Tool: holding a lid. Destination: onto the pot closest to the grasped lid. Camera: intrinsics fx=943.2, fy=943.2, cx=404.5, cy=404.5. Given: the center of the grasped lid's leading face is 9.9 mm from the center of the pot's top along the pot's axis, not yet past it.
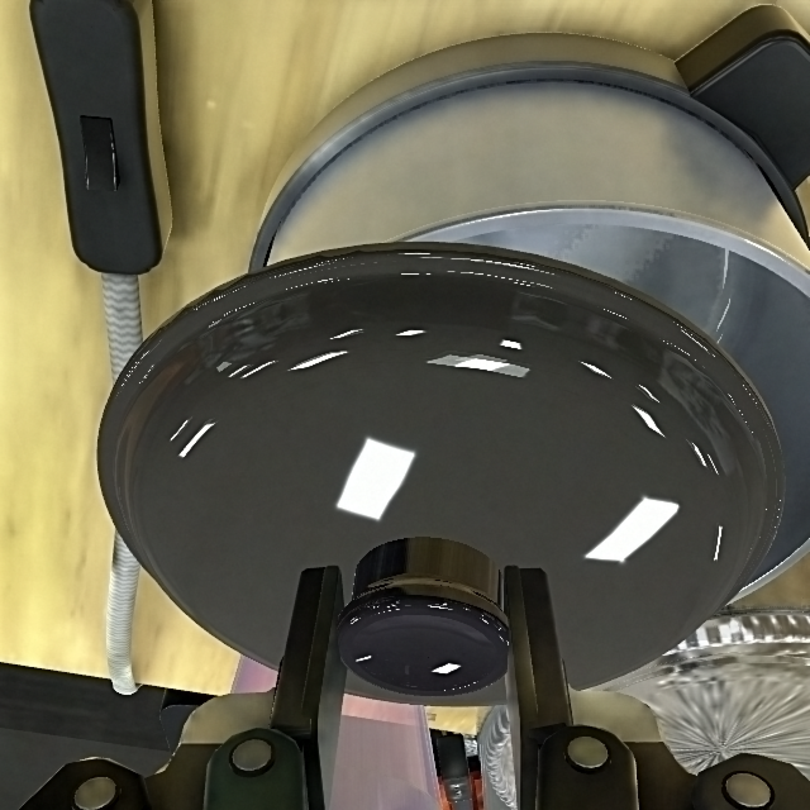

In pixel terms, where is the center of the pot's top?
(541, 483)
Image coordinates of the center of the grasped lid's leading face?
(433, 516)
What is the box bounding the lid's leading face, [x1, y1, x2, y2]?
[100, 242, 781, 682]
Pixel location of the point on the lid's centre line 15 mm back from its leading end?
(428, 585)
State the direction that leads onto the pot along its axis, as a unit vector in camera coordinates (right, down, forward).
[0.01, -0.70, 0.71]
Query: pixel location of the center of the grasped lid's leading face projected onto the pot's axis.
(547, 524)
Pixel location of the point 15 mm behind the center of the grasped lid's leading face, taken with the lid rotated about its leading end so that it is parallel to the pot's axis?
(434, 585)
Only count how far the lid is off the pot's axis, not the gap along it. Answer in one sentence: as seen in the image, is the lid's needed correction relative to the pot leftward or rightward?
Its needed correction is rightward.
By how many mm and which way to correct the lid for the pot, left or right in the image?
20.8 mm right
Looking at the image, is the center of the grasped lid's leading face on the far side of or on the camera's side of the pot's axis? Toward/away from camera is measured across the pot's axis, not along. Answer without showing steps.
camera's side
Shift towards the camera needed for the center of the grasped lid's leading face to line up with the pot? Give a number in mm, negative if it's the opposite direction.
-4.4
